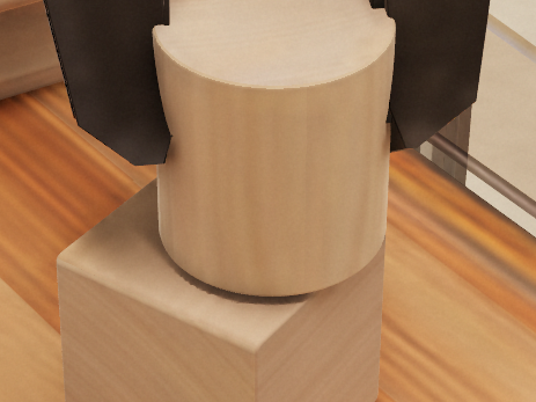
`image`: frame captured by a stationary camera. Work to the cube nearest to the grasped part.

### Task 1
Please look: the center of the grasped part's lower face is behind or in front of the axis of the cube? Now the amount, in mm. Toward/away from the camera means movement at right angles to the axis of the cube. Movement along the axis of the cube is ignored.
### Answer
1.0 mm behind

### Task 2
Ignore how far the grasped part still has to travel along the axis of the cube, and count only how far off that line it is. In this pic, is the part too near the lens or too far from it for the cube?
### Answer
Too far

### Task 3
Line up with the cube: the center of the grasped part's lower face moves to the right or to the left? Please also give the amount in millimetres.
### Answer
6.0 mm left

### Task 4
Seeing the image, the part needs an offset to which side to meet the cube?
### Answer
The left
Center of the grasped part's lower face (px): (273, 225)
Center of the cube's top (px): (224, 238)
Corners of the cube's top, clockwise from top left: (52, 255), (196, 142), (389, 221), (256, 348)
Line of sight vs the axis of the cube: 52 degrees
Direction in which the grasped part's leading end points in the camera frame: [-0.05, 0.83, 0.55]
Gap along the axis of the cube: 1.2 mm
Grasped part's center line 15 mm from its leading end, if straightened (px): (274, 125)
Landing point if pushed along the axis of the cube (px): (272, 233)
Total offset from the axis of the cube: 6.1 mm
